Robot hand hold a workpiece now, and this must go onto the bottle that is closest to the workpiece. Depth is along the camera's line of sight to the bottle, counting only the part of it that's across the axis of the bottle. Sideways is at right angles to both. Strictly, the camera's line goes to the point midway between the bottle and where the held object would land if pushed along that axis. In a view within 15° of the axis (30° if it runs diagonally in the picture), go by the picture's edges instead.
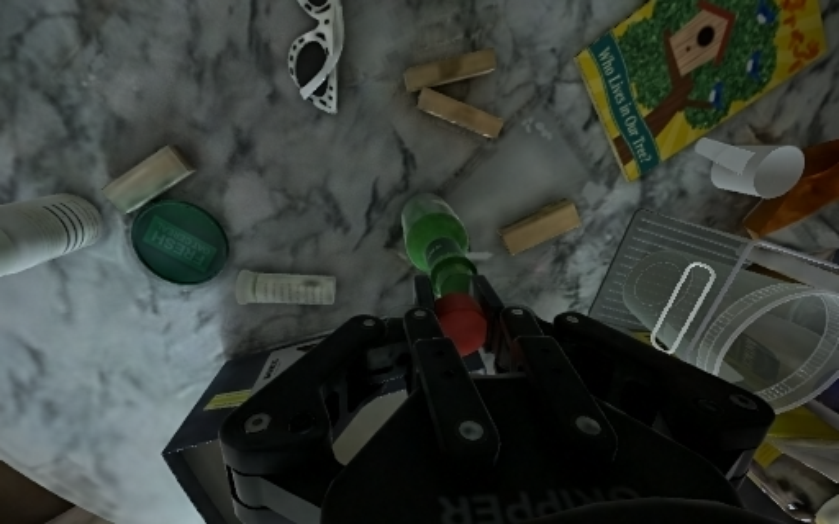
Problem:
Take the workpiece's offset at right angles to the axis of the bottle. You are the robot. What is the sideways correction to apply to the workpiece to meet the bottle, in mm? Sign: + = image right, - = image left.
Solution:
+6 mm
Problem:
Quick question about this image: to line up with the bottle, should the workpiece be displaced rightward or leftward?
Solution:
It should be displaced rightward.
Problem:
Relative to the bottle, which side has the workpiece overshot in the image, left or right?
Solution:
Left
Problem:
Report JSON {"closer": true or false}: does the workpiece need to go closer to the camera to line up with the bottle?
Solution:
{"closer": false}
